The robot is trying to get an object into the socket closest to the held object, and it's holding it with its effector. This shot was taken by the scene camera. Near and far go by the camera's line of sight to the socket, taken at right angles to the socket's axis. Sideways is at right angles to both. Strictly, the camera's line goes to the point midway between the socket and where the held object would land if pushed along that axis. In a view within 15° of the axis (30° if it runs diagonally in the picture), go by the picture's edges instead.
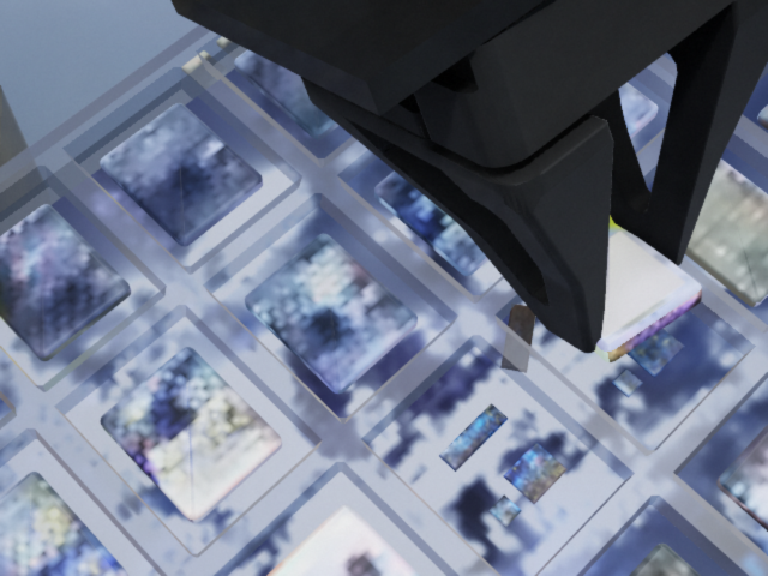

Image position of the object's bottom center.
(610, 292)

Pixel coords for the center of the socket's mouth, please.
(624, 330)

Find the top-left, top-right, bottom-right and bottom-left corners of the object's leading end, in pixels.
(520, 284), (610, 225), (706, 301), (609, 367)

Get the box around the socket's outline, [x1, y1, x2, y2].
[494, 217, 756, 454]

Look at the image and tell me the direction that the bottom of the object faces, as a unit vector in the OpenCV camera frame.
[0.25, 0.65, 0.71]

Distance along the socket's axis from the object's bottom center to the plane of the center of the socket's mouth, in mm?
9 mm

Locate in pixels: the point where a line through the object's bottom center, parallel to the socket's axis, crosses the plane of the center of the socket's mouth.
(603, 309)

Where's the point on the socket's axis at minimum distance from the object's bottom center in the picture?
(632, 314)

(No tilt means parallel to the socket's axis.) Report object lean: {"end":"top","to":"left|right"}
{"end":"top","to":"left"}

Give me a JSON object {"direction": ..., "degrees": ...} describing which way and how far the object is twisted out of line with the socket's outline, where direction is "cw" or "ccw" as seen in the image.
{"direction": "cw", "degrees": 11}

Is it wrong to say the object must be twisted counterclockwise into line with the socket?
No

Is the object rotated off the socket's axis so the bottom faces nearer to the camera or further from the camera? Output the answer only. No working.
Nearer

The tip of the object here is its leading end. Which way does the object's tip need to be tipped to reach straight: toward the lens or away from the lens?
Away from the lens, by 7°.

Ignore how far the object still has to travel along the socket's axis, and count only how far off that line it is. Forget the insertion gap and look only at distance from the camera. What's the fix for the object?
Move it toward the camera.

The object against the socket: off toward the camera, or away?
away

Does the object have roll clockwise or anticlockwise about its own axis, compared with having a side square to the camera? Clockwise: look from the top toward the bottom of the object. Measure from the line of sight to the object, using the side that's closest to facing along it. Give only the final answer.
Anticlockwise

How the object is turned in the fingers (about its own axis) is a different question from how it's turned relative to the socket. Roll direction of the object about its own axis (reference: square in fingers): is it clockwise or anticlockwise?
Clockwise

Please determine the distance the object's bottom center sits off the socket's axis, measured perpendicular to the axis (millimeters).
7 mm
